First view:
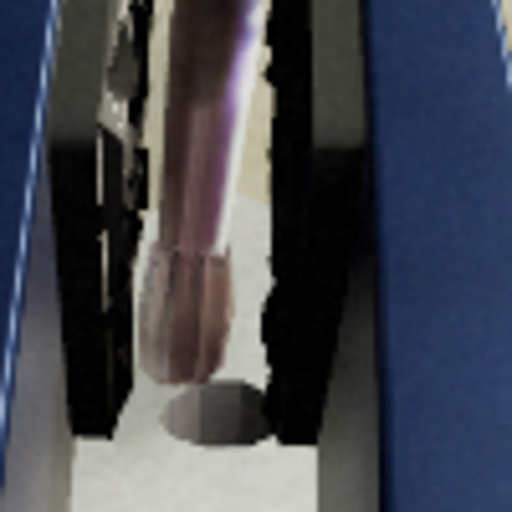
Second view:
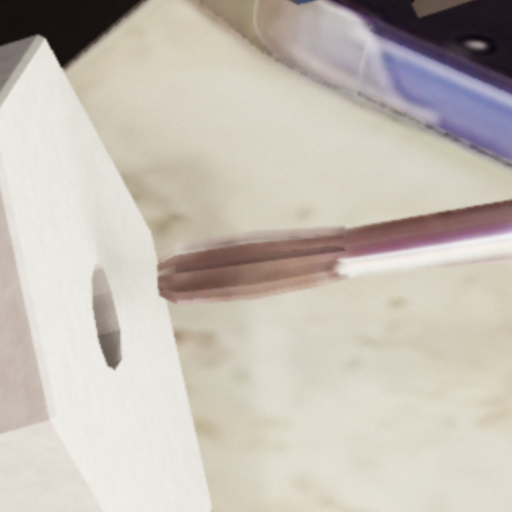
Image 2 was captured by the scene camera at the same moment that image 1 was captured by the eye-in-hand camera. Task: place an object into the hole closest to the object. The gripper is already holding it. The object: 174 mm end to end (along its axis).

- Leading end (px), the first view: (180,379)
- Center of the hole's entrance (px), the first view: (224,413)
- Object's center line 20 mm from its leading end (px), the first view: (187,213)
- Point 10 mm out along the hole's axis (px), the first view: (228,355)
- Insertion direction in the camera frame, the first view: [0.02, 0.74, 0.67]
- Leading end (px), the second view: (158,277)
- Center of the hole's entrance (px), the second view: (106,319)
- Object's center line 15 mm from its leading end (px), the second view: (324,254)
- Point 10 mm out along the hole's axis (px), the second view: (212,288)
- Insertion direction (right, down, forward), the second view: [-0.93, 0.28, 0.23]
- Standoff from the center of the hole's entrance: 4.8 mm
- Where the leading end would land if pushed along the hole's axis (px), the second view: (108,292)
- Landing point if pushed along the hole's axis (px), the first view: (179,407)
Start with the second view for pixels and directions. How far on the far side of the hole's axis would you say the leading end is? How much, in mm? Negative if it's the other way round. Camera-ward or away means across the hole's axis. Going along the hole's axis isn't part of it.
3.4
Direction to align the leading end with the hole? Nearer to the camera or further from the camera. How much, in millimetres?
3.4 mm nearer
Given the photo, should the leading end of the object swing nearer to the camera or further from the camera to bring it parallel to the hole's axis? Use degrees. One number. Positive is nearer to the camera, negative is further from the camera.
-6
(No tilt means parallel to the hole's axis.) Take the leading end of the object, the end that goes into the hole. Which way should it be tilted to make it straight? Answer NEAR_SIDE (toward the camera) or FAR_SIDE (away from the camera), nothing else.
FAR_SIDE
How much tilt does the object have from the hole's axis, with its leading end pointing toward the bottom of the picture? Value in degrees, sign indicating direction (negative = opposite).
-8
